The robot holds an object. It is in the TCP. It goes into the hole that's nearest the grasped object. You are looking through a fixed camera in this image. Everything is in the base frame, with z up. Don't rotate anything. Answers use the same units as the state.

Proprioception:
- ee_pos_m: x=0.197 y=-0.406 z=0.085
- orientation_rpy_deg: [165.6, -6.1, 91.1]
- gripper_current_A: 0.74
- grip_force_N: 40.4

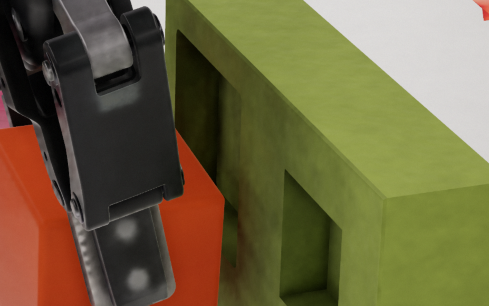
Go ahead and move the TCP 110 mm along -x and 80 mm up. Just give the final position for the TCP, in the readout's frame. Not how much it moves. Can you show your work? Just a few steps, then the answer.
Now at x=0.197 y=-0.406 z=0.085
Move by x=-0.110 y=0.000 z=0.080
x: 0.197 - 0.110 = 0.087
y: -0.406 + 0.000 = -0.406
z: 0.085 + 0.080 = 0.165
Answer: x=0.087 y=-0.406 z=0.165

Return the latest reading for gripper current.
0.74 A
